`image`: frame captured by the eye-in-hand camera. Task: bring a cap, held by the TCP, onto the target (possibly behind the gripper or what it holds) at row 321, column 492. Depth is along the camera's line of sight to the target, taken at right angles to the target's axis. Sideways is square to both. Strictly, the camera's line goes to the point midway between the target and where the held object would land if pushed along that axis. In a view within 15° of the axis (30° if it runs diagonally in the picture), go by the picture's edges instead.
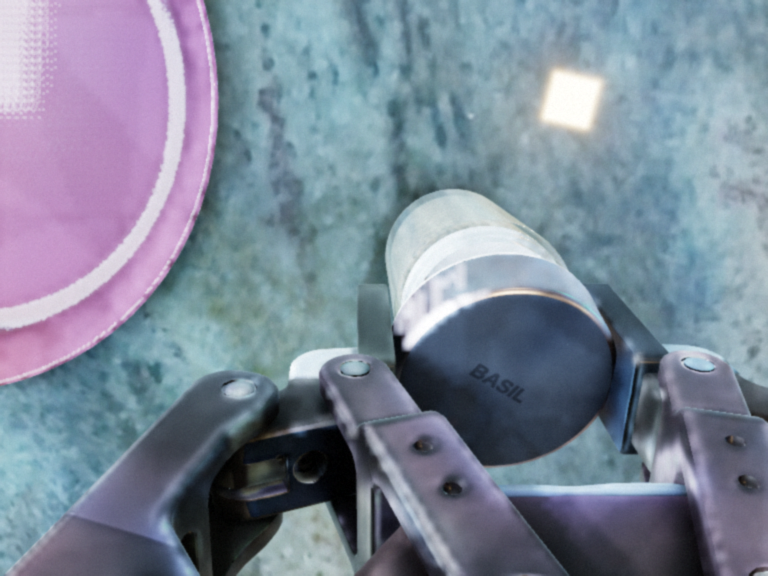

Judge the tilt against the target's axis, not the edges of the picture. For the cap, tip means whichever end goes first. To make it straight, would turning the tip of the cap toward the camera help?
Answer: No
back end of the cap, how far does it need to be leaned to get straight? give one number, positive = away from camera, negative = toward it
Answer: -16.9°
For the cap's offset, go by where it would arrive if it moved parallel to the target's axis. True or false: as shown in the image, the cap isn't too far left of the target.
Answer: False
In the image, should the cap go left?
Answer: No
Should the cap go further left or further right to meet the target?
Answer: right
